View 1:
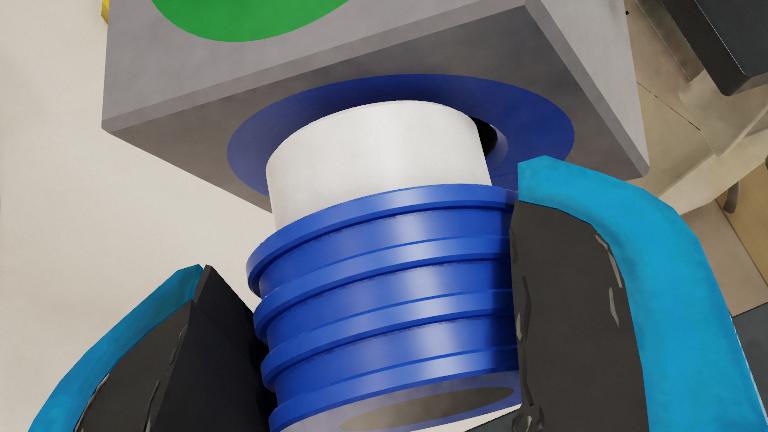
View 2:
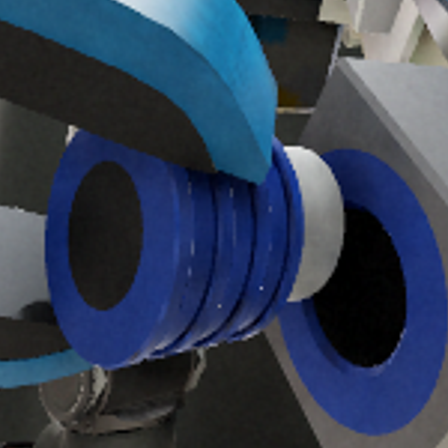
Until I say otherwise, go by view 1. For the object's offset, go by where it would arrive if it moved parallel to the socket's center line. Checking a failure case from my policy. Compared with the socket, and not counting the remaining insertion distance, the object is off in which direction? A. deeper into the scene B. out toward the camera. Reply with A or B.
B
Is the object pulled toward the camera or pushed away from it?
pulled
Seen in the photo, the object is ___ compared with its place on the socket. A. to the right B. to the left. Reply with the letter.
B
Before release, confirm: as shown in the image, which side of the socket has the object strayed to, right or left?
Left
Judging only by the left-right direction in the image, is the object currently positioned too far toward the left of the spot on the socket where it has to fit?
Yes
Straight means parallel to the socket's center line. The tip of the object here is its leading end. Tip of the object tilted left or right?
Left
